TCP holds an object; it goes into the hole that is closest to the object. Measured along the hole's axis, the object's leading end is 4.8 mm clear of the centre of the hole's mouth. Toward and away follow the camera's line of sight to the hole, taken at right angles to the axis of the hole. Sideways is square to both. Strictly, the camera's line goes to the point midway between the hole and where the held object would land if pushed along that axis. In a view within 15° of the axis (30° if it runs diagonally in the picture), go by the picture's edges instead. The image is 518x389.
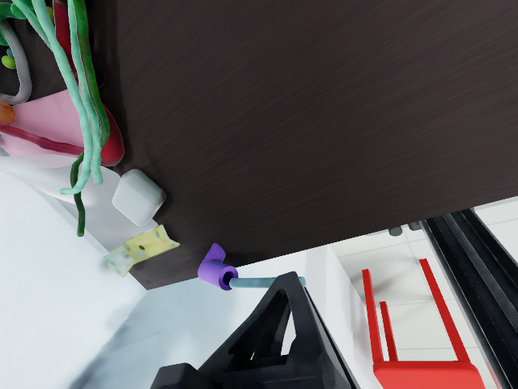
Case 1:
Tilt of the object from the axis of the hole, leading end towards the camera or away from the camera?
towards
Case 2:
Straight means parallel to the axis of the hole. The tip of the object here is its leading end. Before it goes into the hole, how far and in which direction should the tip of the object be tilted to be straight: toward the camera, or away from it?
6° away from the camera
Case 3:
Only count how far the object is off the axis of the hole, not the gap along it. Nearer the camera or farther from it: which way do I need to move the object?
Nearer the camera.
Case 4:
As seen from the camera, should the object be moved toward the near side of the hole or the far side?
near
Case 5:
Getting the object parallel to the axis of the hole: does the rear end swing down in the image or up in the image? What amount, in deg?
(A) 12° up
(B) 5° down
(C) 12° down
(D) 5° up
C
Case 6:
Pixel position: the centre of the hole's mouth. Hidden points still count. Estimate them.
(228, 278)
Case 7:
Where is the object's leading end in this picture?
(232, 283)
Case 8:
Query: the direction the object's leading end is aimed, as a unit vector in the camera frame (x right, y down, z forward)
[-0.74, 0.24, 0.63]
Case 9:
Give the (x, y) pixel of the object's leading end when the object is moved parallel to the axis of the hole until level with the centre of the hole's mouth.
(229, 282)
